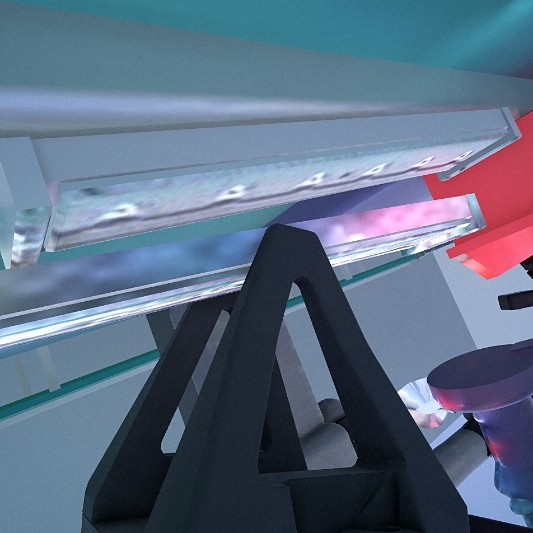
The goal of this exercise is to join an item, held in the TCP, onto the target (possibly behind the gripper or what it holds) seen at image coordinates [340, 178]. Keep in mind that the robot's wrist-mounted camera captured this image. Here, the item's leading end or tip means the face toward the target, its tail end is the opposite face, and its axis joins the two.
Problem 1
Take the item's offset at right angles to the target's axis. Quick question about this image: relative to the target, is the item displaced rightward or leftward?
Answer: It's displaced leftward.
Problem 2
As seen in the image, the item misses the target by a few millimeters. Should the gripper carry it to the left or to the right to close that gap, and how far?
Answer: To the right, 34.4 mm
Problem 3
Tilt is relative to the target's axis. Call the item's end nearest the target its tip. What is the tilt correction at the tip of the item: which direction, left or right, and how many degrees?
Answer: Left, 5°
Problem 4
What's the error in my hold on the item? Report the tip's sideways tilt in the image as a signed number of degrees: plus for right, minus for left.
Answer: 5°
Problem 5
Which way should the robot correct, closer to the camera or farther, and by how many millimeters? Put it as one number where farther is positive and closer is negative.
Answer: +6.8 mm
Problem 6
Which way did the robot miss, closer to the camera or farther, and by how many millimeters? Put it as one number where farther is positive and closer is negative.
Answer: -6.8 mm
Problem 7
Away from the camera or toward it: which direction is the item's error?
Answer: Toward the camera.
